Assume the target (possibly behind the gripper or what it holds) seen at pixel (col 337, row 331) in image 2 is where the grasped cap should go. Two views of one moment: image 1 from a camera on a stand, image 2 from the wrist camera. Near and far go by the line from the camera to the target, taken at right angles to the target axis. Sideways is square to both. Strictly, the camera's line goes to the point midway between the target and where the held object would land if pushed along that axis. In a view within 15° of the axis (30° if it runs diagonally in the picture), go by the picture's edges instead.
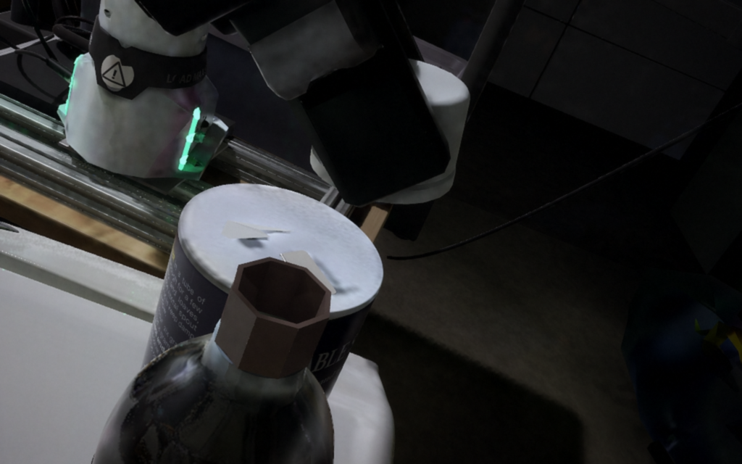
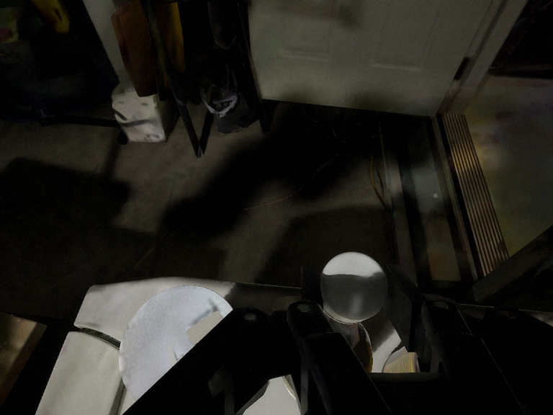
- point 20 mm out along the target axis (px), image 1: (309, 223)
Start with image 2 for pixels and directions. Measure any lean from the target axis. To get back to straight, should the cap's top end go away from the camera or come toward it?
Away
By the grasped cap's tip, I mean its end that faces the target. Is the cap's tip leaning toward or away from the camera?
It's leaning away from the camera.
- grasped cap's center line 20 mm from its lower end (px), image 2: (355, 284)
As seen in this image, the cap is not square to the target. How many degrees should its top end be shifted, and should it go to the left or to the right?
6 degrees, to the left
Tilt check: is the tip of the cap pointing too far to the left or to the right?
left
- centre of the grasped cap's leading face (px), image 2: (347, 290)
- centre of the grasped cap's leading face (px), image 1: (381, 168)
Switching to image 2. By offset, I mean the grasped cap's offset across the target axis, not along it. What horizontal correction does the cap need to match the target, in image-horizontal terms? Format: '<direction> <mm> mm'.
right 4.8 mm
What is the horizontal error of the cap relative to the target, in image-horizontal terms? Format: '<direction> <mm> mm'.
left 4.8 mm
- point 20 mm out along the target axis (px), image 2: (342, 322)
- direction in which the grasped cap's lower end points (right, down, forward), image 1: [-0.15, 0.84, 0.51]
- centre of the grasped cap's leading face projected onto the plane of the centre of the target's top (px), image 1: (324, 304)
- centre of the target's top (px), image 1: (283, 290)
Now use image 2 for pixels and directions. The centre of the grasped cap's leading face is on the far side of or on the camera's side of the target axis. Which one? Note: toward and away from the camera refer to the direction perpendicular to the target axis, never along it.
far side
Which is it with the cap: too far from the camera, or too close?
Too far from the camera, 9.1 mm.
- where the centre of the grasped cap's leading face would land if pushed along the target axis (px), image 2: (336, 313)
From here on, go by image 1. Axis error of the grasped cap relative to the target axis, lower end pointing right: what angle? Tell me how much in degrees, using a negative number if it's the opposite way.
+12
